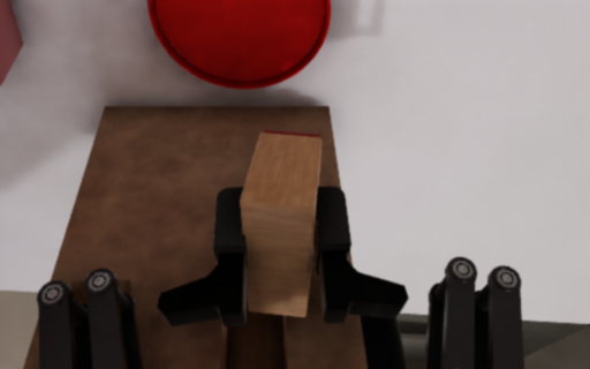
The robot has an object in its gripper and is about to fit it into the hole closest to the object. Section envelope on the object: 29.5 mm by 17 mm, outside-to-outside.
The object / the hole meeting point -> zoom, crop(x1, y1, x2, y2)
crop(130, 69, 430, 369)
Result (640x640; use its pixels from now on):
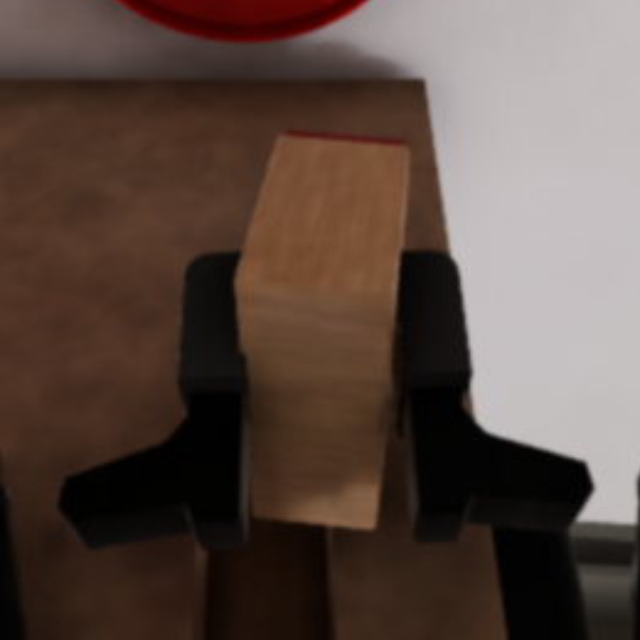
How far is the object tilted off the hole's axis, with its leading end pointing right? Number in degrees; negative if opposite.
1
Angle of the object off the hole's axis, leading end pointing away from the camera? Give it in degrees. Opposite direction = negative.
-11
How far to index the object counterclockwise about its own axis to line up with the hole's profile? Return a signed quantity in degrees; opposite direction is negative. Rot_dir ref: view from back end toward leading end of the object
10
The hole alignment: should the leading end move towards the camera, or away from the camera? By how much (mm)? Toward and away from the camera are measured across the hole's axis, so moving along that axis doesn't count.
12 mm towards
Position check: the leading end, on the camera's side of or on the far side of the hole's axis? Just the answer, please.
far side
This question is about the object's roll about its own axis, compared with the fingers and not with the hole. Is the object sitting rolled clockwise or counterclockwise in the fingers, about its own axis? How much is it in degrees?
9° clockwise
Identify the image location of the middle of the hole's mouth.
[264, 543]
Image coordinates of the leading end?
[327, 438]
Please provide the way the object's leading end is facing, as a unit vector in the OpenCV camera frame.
[-0.02, 0.75, 0.66]
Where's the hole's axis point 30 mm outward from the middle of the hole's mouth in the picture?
[258, 452]
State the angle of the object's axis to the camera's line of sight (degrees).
37
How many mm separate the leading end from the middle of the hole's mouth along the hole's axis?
9 mm
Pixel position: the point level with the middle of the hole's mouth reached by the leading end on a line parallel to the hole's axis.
[326, 466]
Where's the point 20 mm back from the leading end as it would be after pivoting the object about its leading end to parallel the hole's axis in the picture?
[331, 369]
